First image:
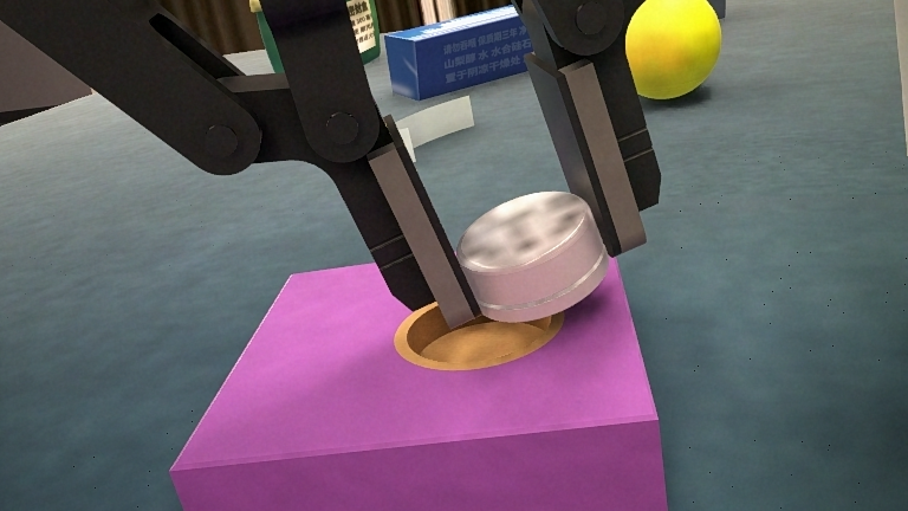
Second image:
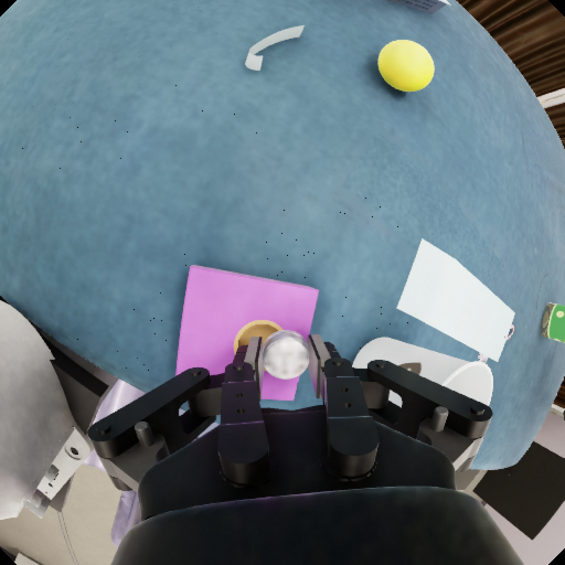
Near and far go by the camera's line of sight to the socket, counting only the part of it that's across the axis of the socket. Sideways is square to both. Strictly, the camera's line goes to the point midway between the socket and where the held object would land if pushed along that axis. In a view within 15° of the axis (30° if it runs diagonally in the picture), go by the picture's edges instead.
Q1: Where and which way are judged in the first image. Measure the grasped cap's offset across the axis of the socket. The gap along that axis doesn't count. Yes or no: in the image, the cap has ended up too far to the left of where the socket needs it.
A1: No
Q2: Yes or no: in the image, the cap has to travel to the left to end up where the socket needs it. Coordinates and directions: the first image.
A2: Yes
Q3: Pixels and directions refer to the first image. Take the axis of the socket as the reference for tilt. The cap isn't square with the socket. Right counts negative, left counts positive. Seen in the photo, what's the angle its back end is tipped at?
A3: 11.2°
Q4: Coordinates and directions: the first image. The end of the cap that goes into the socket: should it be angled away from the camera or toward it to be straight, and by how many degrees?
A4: Toward the camera, 6.6°
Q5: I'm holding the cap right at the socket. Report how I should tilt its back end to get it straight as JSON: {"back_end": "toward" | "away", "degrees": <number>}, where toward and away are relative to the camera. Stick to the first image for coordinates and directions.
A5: {"back_end": "away", "degrees": 6.6}
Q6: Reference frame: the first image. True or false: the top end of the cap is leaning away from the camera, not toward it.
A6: False
